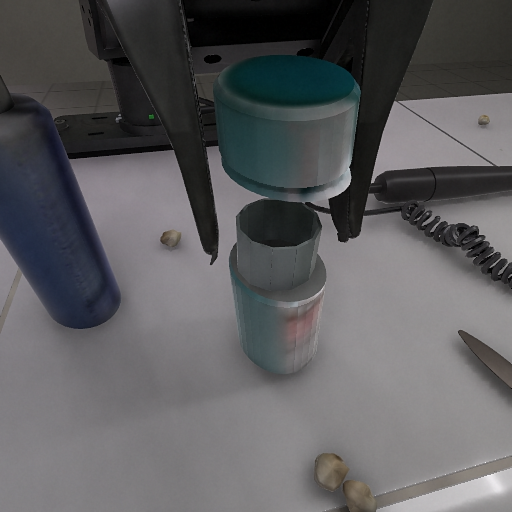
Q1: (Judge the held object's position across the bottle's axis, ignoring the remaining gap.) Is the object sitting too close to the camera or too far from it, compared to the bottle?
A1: Too close
